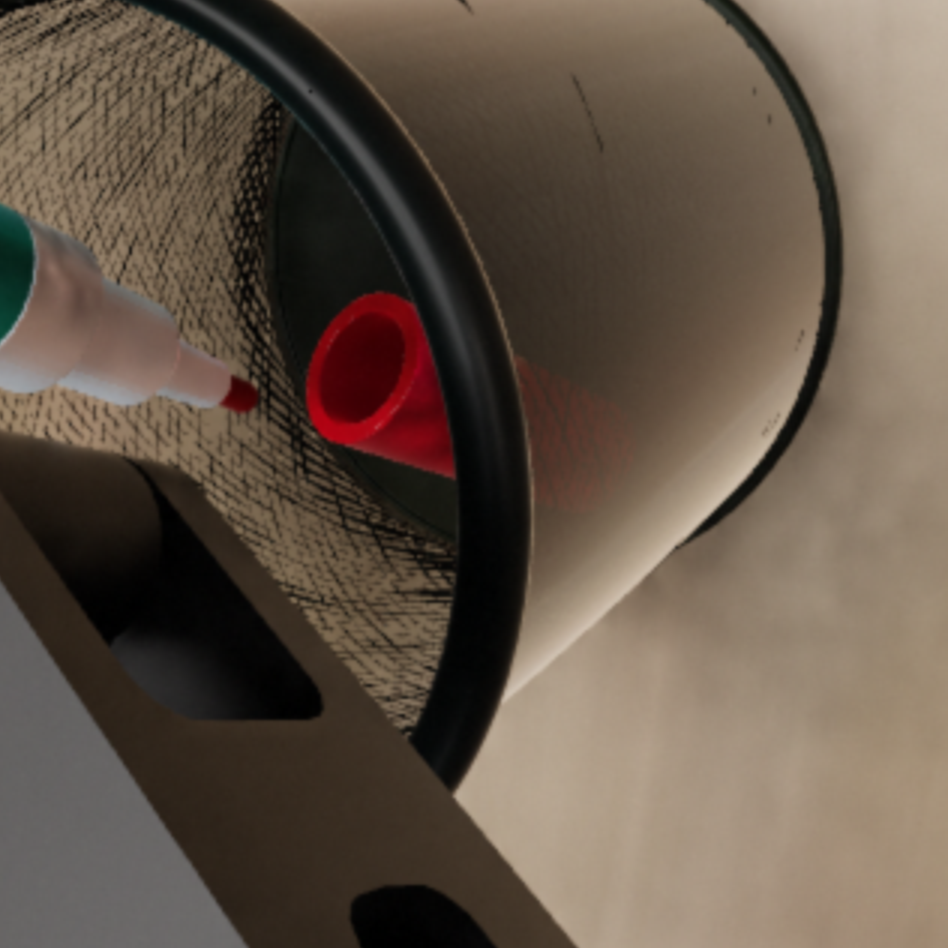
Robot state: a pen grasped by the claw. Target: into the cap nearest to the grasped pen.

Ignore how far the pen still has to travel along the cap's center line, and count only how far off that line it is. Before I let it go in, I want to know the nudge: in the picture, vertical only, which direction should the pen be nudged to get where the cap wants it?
Up

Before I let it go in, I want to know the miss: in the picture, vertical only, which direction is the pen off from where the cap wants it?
Down

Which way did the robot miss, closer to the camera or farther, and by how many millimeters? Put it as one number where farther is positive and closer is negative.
+9.8 mm

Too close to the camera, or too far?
Too far.

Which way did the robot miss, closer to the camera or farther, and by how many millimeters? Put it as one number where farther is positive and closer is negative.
+9.8 mm

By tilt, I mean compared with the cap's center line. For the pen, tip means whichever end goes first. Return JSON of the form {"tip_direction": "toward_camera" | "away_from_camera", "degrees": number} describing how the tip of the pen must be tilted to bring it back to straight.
{"tip_direction": "toward_camera", "degrees": 11}
